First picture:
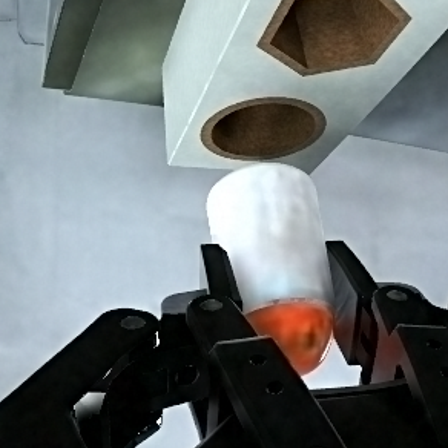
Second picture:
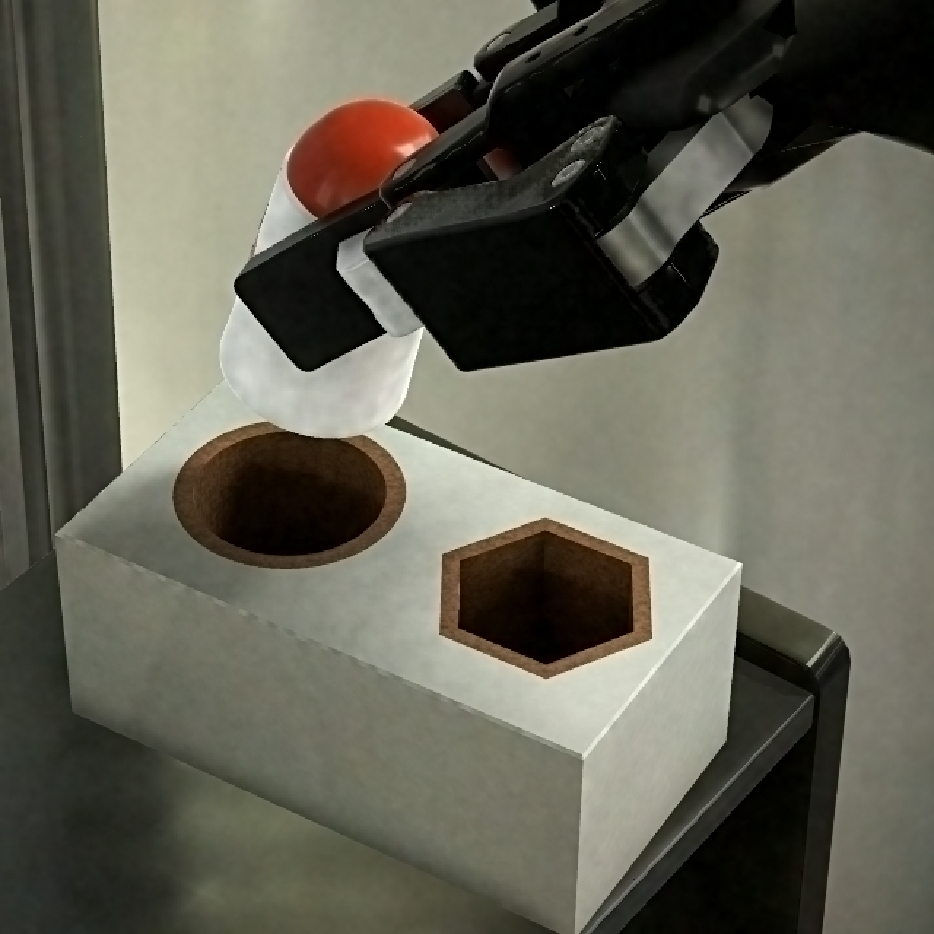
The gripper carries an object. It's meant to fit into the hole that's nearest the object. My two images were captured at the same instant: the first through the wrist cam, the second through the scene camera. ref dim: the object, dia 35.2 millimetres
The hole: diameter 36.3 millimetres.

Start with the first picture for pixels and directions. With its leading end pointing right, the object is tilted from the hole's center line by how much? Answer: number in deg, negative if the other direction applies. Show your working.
Leading end at (260, 195)
50 mm back along its center line: (283, 340)
If it were straight, that would be at (276, 353)
The difference has a component of 8.5 px right
At about 3.52 px/mm, that's 8.5 / 3.52 = 2.4 mm
Its rear end leans asin(2.4 / 50) = 3° that way, so its leading end points left
Final answer: -3
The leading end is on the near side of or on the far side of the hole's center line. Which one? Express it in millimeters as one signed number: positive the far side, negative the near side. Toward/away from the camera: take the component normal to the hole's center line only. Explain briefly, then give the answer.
The first picture: leading end at (260, 195), hole at (263, 131)
The second picture: leading end at (311, 376), hole at (289, 491)
Let g be the gap along the axis, d the offset away from the first picture's camera, and s the offset to the right in the first picture
s ≈ -3.6 mm
In the first picture it looks 20.0 mm out along the axis: 0.88 g + 0.48 d + 0.01 s = 20.0
In the second picture it looks 4.6 mm across the axis (right is positive): -0.98 d - 0.18 s = 4.6
Solving: g = 25.0 mm, d = -4.0 mm
Final answer: -4.0
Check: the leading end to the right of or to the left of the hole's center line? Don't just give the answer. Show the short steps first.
Leading end at (260, 195), hole at (263, 131)
Gap along the axis ≈ 25.1 mm
Pushed straight in, it lands at (252, 127)
Its miss has a component of 10.6 px left
Scale that way ≈ 2.93 px/mm
Offset = 10.6 / 2.93 = 3.6 mm
Final answer: Left
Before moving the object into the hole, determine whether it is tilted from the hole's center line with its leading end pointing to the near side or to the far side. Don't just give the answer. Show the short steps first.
If it were straight, the object would be seen about 67° from end-on
It's seen about 53° from end-on
Its rear end leans 67 - 53 = 14° to the near side, so its leading end points to the far side
Final answer: Far side
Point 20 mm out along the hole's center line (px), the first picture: (270, 184)
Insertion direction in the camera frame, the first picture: [-0.03, -0.92, 0.38]
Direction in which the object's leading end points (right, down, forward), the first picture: [-0.01, -0.79, 0.61]
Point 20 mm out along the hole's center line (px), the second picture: (286, 408)
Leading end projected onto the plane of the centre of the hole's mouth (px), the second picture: (313, 481)
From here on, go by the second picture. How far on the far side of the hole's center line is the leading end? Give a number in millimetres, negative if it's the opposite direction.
2.9
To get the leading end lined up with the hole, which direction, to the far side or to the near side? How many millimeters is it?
2.9 mm to the near side
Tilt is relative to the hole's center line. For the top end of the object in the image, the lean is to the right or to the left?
right
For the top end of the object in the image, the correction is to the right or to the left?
left
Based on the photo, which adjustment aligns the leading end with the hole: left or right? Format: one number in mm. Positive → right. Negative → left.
-4.6
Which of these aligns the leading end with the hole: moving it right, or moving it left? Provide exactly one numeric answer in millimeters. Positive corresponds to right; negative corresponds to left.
-4.6
